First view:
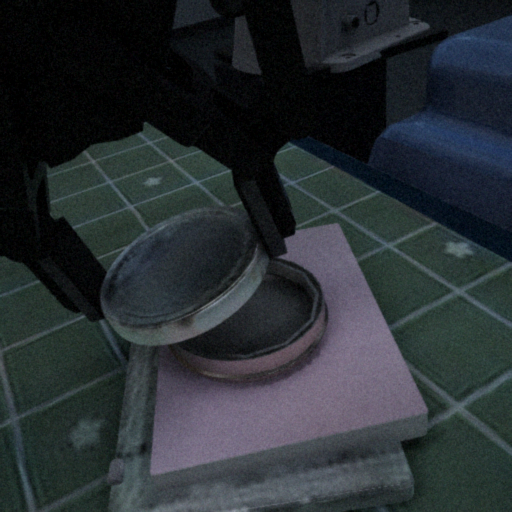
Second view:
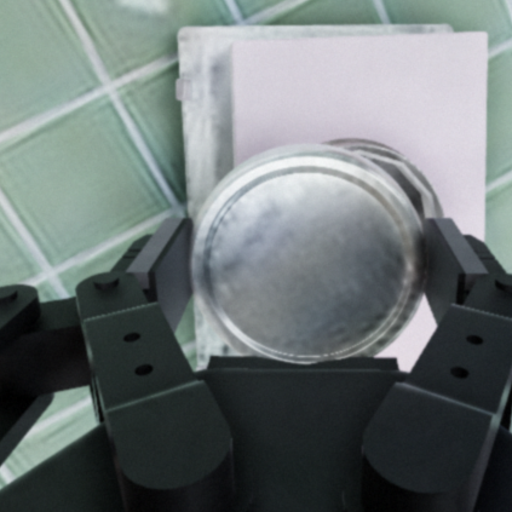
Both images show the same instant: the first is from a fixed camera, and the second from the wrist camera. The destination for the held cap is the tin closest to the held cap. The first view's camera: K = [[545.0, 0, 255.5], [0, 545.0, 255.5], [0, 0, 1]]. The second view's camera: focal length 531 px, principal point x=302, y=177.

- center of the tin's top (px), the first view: x=243, y=302
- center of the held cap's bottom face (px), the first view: x=188, y=277
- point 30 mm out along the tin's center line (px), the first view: x=231, y=239
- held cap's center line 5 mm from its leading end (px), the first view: x=182, y=267
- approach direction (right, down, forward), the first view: [0.13, 0.81, 0.57]
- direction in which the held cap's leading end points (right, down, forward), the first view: [0.35, 0.72, 0.59]
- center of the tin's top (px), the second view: x=355, y=242
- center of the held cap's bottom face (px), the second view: x=308, y=256
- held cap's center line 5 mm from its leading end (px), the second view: x=307, y=263
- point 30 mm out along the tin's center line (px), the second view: x=389, y=273
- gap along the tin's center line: 15 mm
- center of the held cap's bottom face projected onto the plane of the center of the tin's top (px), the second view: x=297, y=241
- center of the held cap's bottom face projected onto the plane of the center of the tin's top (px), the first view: x=195, y=307
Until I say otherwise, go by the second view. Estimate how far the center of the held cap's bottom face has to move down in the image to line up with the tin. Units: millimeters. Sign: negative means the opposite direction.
1
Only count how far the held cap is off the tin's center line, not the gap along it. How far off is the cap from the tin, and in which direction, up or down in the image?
1 mm up
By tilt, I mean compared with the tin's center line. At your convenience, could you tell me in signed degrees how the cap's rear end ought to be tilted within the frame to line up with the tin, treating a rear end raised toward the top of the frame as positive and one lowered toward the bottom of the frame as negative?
+3.3°
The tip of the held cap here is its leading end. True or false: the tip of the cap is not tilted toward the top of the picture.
False
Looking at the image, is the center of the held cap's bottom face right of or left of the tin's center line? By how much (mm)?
left, 19 mm
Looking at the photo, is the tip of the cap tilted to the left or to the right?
To the right.
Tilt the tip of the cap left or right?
Left
